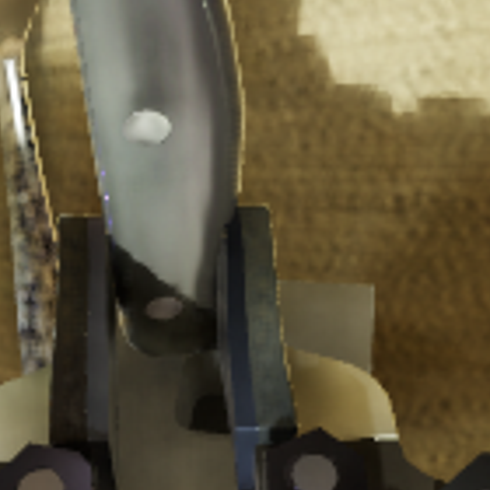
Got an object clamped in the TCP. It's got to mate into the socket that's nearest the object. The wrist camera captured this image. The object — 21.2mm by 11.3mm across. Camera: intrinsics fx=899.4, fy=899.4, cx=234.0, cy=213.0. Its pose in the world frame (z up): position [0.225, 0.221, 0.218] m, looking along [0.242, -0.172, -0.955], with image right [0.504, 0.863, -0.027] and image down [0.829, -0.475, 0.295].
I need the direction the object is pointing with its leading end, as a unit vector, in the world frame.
[0.72, -0.44, -0.54]

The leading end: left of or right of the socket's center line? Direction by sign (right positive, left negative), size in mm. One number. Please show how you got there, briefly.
Leading end at (187,332), socket at (252,393)
Gap along the axis ≈ 4.6 mm
Pushed straight in, it lands at (190,346)
Its miss has a component of 52.3 px left
Scale that way ≈ 5.76 px/mm
Offset = 52.3 / 5.76 = 9.1 mm
Final answer: -9.1

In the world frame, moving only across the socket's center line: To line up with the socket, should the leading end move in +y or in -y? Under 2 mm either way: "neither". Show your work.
Move right ≈ 9.1 mm, along [0.36, 0.92, -0.12]
Move away from the camera ≈ -11.3 mm, along [-0.56, 0.11, -0.82]
y: 9.1 × 0.92 + -11.3 × 0.11 = 7.1 mm
Final answer: +y

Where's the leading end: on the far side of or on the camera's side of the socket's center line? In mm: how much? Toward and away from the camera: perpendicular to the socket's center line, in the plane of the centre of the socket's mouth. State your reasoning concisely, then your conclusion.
Leading end at (187,332), socket at (252,393)
Gap along the axis ≈ 4.6 mm
Pushed straight in, it lands at (190,346)
Its miss has a component of 57.5 px away from the camera
Scale that way ≈ 5.08 px/mm
Offset = 57.5 / 5.08 = 11.3 mm
Final answer: 11.3 mm to the far side

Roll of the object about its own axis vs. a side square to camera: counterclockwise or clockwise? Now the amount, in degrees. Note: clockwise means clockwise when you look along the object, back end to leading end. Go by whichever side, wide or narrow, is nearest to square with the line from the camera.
2° counterclockwise

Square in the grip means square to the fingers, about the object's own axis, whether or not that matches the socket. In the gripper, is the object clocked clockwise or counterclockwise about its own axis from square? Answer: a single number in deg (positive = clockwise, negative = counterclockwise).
-2

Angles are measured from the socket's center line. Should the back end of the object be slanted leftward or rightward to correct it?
It should be slanted leftward.

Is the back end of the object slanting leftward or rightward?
It slants rightward.

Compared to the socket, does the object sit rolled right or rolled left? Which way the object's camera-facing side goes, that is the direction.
right

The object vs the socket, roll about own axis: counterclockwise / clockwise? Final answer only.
counterclockwise

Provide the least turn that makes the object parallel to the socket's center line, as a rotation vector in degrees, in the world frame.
[3, 0, 4]
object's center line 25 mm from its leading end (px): (180,243)
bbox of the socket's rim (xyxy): [170, 348, 329, 442]
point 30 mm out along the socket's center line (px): (239,295)
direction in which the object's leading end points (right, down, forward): [0.00, 0.64, 0.77]
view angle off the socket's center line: 28°
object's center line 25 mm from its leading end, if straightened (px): (168,246)
